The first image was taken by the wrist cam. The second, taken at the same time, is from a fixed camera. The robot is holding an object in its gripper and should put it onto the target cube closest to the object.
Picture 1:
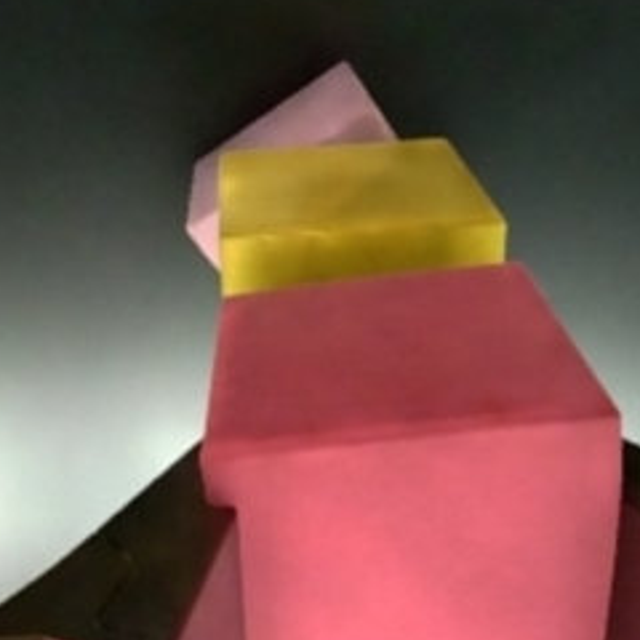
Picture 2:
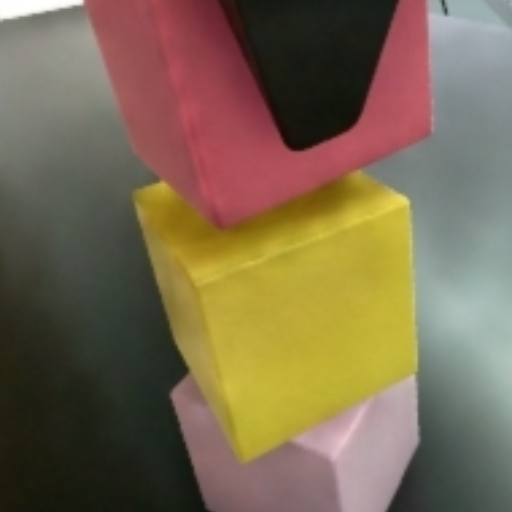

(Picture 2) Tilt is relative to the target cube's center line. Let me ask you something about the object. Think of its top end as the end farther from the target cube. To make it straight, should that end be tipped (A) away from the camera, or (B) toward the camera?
A
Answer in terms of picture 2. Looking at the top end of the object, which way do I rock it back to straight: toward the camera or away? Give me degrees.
Away from the camera, 3.0°
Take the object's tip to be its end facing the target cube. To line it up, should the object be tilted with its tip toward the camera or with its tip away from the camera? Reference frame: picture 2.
Tilt it 3.0° with its tip toward the camera.
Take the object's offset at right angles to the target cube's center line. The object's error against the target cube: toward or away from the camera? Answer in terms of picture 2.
Away
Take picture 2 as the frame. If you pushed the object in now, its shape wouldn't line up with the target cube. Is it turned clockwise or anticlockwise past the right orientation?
It's turned anticlockwise past it.
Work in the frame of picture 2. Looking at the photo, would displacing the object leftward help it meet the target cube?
Yes
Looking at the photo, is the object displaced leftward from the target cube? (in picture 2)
No
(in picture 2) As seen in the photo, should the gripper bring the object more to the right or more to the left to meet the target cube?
It should bring it more to the left.
